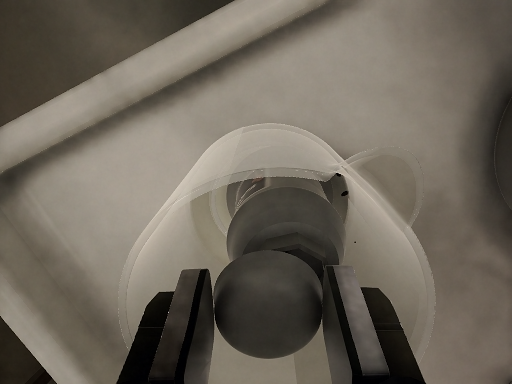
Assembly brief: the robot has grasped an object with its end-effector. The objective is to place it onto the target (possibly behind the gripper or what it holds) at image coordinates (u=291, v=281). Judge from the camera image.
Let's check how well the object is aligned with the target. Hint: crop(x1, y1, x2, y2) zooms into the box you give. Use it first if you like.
crop(90, 134, 340, 384)
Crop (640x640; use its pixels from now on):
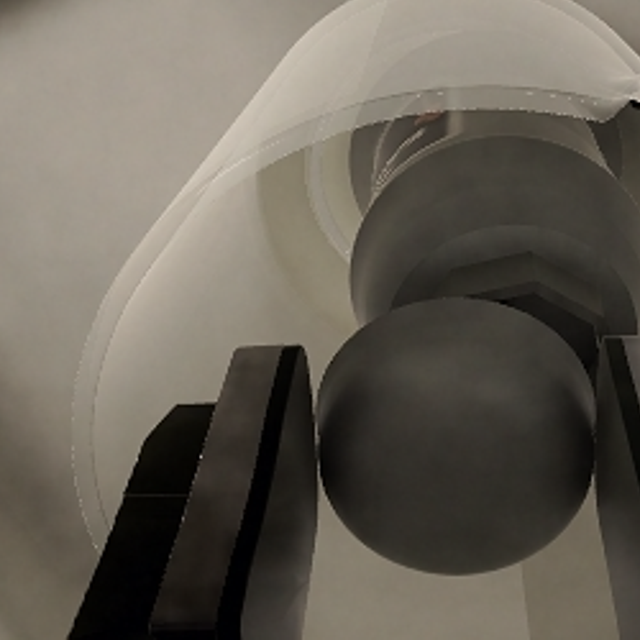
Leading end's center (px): (455, 419)
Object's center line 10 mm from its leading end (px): (456, 480)
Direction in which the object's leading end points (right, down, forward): [0.01, -0.39, 0.92]
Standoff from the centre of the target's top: 7 mm
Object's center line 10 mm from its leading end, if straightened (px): (458, 476)

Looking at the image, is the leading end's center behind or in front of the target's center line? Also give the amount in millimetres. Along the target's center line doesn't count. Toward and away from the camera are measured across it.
Behind, 1 mm

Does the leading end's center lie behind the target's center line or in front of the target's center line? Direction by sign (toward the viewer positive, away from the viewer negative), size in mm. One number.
-1

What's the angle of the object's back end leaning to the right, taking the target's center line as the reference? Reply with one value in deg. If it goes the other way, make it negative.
-1.2

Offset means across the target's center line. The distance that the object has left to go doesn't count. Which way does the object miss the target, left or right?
left

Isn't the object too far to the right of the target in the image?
No

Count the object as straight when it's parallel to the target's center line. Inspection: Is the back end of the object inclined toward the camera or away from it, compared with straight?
The back end is inclined 2.7° away from the camera.

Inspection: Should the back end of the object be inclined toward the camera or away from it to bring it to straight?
The back end should be inclined 2.7° toward the camera.
